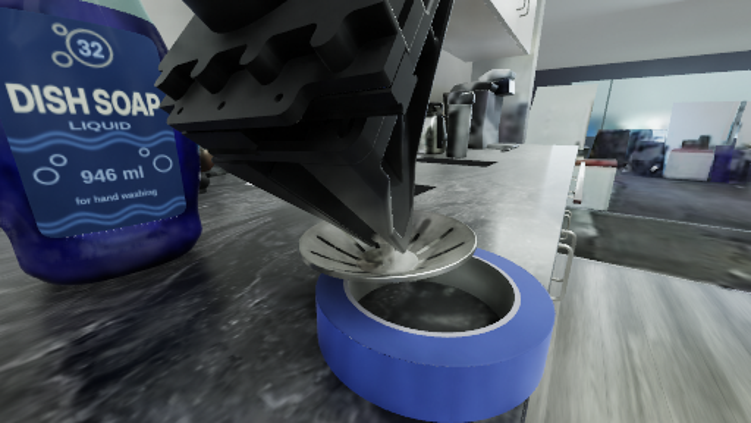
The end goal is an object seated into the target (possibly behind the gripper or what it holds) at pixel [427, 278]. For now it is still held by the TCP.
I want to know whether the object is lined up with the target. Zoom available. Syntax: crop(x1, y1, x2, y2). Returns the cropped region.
crop(200, 3, 620, 423)
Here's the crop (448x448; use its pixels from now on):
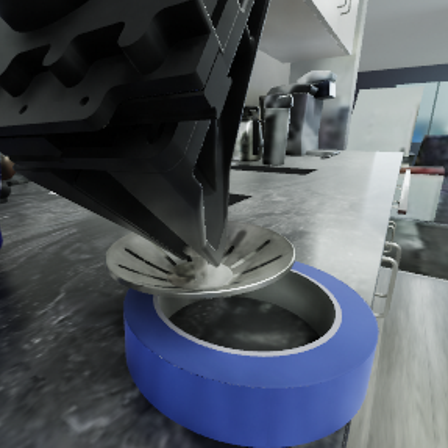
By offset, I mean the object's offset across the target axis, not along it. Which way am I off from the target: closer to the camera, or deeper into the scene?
Deeper into the scene.
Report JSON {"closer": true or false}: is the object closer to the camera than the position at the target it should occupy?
{"closer": false}
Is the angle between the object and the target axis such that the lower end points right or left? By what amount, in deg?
right, 3 degrees
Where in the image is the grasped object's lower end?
[199, 278]
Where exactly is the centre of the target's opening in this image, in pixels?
[243, 294]
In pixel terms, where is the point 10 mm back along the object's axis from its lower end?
[199, 258]
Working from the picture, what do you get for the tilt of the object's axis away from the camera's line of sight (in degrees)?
62 degrees
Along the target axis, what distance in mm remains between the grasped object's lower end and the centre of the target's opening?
5.0 mm
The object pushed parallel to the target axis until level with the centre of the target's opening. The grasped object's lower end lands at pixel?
[199, 287]
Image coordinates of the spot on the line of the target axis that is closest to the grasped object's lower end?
[243, 284]
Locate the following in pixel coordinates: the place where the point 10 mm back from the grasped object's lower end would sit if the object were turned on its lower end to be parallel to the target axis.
[200, 258]
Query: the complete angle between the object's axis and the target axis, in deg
3 degrees
